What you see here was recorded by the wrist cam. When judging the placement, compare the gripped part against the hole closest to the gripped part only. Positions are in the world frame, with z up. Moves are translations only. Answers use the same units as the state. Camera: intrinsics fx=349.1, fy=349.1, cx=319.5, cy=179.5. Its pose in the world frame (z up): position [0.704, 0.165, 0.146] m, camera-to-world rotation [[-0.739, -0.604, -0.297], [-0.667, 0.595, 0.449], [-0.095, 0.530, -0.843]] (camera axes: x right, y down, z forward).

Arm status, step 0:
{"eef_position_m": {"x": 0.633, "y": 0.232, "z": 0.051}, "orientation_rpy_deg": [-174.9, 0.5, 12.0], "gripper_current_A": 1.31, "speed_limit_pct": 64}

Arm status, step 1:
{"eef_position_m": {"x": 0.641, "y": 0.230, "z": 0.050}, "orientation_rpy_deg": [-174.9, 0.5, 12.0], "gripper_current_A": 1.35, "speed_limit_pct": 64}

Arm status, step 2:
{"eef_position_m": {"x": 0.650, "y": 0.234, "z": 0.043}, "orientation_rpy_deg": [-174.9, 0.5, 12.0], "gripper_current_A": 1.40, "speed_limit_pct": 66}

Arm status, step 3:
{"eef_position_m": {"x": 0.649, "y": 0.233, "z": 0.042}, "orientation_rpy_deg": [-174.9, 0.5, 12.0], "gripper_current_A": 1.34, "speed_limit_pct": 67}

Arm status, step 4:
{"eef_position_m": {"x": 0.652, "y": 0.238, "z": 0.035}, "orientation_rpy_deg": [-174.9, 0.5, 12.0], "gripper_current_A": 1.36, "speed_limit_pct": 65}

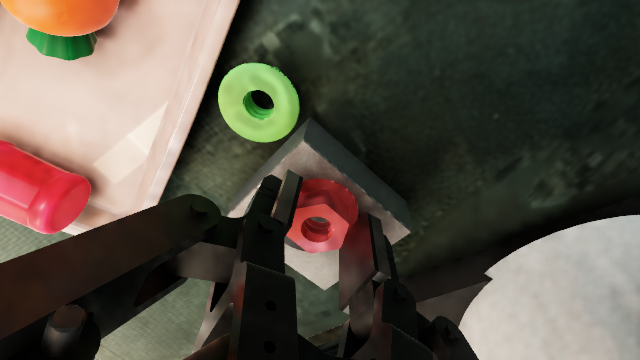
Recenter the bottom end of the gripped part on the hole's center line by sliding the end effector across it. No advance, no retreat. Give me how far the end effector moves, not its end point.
{"x": -0.001, "y": 0.007, "z": 0.000}

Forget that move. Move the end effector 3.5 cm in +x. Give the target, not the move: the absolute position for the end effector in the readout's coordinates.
{"x": 0.687, "y": 0.238, "z": 0.035}

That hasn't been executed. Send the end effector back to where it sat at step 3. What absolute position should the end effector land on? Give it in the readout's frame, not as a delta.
{"x": 0.649, "y": 0.233, "z": 0.042}
